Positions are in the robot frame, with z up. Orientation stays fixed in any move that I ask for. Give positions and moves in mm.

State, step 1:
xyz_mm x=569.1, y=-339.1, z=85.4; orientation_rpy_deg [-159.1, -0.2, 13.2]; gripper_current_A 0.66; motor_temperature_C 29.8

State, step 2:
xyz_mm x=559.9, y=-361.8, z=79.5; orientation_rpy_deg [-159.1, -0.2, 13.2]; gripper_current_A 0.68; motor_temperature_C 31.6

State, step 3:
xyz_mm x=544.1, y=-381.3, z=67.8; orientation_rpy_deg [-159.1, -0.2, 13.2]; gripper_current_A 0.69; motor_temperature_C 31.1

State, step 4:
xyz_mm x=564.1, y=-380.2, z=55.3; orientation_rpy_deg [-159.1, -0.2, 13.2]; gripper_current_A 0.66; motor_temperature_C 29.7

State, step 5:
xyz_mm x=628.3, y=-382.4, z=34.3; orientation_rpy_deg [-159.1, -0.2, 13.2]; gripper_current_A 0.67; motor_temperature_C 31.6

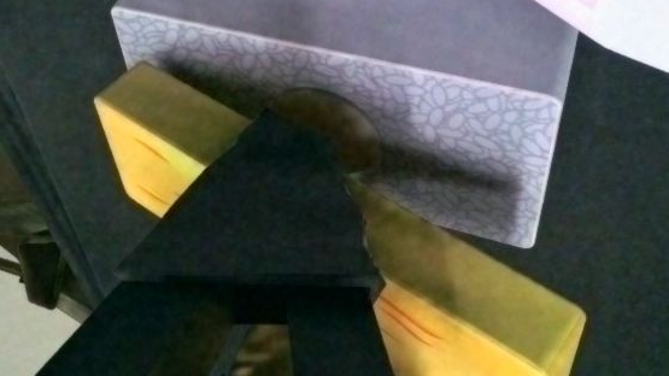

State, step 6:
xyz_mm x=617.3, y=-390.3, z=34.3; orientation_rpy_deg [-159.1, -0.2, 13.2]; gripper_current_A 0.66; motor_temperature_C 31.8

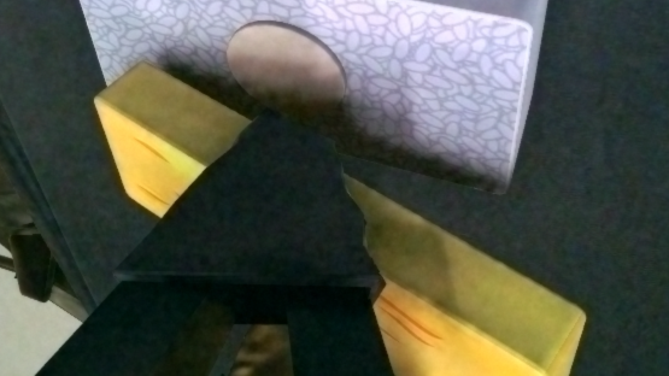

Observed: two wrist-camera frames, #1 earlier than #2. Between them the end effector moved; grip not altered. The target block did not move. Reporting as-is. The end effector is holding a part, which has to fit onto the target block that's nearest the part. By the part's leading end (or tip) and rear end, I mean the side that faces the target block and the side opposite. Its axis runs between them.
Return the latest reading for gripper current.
0.66 A
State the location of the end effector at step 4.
x=564.1, y=-380.2, z=55.3
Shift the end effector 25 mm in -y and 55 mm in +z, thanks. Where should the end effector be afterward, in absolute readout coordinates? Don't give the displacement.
x=617.3, y=-415.3, z=89.3
